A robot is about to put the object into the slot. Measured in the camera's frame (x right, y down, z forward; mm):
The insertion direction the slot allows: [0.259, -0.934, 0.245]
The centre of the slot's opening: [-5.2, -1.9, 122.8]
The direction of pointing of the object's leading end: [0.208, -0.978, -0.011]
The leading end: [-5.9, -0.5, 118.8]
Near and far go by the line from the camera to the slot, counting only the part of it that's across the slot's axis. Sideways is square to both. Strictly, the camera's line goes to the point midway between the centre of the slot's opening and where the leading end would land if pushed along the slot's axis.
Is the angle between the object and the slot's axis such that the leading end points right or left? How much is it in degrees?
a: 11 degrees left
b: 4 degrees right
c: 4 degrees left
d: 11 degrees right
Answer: c
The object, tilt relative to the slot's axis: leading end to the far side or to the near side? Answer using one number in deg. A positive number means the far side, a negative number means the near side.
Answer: -15
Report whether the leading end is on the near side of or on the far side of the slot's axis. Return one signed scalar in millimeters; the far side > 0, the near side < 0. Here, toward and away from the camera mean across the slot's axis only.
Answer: -3.6
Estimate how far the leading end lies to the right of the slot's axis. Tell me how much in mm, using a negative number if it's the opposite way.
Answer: -0.4
